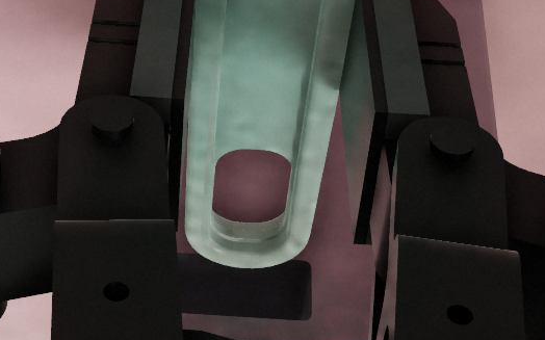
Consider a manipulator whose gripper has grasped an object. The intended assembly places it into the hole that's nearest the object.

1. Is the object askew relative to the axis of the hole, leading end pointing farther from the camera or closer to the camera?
Closer

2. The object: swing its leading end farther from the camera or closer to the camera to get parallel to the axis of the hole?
Farther

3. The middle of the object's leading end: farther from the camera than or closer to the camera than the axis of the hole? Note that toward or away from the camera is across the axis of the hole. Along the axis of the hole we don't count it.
Farther

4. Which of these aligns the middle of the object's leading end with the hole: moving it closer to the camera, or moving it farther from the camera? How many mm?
4.7 mm closer
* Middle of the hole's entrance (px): [238, 286]
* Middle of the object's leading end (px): [243, 252]
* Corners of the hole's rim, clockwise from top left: [167, 251], [311, 260], [311, 321], [163, 311]
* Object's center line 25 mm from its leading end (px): [254, 159]
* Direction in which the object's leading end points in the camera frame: [-0.04, 0.72, 0.70]
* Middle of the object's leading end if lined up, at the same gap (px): [239, 276]
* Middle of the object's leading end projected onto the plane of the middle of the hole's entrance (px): [242, 262]
